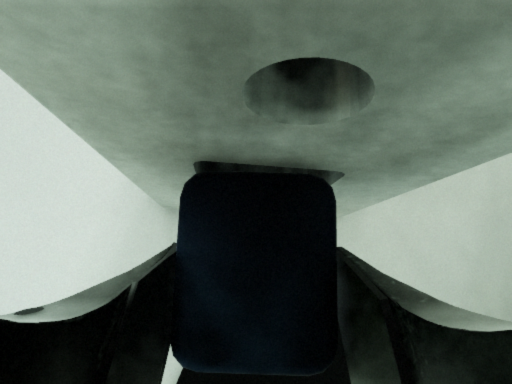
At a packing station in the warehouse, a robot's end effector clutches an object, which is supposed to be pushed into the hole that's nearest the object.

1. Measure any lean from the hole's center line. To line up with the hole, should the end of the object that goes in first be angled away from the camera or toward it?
away
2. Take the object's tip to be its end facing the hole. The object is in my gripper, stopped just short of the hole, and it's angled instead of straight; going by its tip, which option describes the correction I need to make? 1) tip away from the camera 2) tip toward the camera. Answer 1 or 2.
1
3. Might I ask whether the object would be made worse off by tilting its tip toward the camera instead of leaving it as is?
Yes
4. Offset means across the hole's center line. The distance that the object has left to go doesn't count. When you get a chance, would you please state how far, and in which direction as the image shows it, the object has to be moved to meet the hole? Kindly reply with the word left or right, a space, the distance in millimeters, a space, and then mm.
right 3.9 mm
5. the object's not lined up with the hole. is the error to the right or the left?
to the left
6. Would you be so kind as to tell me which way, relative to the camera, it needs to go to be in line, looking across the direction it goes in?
Away from the camera
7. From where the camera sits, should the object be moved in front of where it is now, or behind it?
behind
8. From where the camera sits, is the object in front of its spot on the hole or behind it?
in front
